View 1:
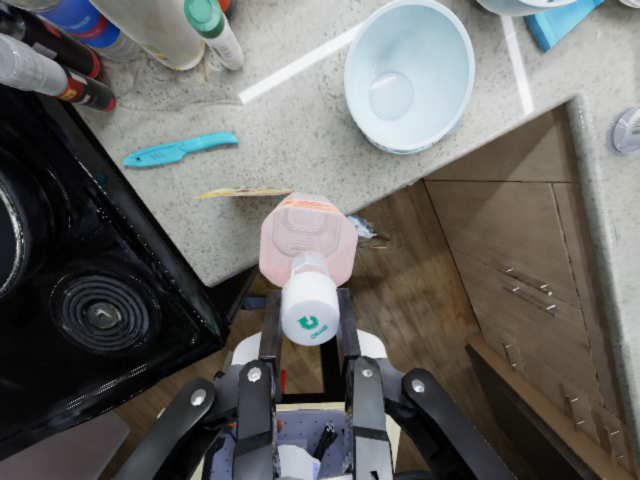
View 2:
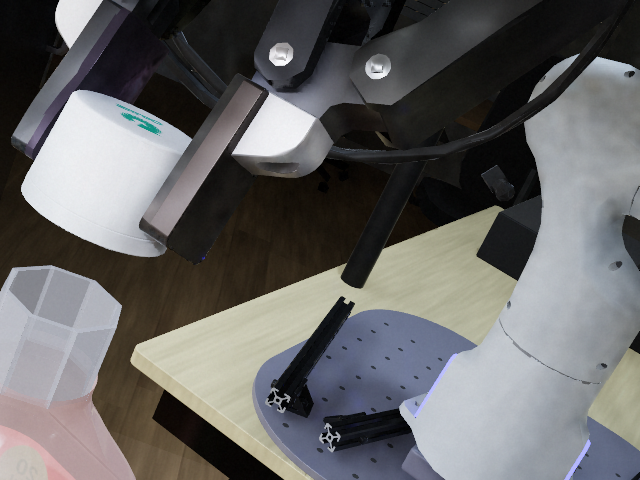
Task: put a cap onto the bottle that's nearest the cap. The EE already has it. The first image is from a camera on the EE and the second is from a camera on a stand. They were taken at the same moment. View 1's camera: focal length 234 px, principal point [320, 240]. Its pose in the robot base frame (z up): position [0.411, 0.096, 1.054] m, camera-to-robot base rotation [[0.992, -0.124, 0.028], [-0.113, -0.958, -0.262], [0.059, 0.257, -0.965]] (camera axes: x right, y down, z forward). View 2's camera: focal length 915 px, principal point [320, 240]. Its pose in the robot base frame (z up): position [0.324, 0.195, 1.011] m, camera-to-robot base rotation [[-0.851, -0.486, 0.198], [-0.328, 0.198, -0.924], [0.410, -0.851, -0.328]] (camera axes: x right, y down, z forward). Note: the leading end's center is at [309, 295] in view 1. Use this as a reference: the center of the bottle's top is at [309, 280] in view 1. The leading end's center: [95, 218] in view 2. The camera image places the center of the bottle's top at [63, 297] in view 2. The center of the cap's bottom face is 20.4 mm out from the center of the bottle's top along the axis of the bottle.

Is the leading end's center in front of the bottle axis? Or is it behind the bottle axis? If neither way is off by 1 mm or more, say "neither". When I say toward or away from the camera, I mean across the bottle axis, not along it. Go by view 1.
neither
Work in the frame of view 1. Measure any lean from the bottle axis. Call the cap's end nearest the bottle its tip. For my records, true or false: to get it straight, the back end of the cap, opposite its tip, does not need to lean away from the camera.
True
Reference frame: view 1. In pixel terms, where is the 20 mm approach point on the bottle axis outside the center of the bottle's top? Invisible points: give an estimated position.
[310, 295]
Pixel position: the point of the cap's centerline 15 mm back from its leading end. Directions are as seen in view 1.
[310, 312]
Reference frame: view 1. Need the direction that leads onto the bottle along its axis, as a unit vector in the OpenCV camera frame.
[-0.06, -0.26, 0.96]
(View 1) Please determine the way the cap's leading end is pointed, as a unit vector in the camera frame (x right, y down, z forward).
[-0.06, -0.38, 0.92]
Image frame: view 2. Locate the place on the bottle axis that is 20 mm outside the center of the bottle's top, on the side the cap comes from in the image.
[93, 219]
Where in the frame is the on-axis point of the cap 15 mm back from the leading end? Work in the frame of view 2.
[124, 156]
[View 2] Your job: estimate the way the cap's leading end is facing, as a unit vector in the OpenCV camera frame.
[-0.46, 0.86, 0.21]
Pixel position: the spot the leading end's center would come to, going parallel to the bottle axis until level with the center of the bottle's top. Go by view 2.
[64, 298]
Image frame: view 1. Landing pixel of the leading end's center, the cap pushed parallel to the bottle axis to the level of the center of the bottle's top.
[309, 280]
